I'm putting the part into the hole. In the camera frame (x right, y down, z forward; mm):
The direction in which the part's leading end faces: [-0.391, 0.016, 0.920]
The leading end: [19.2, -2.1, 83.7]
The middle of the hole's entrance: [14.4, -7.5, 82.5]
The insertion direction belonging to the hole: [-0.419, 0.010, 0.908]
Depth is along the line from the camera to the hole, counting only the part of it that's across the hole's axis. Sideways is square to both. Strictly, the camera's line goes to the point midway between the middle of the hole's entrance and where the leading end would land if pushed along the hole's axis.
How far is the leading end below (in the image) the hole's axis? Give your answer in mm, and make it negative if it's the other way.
+6.0
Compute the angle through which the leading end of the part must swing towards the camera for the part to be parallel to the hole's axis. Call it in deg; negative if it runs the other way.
+2
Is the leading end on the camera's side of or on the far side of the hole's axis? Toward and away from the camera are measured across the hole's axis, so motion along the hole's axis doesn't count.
Far side
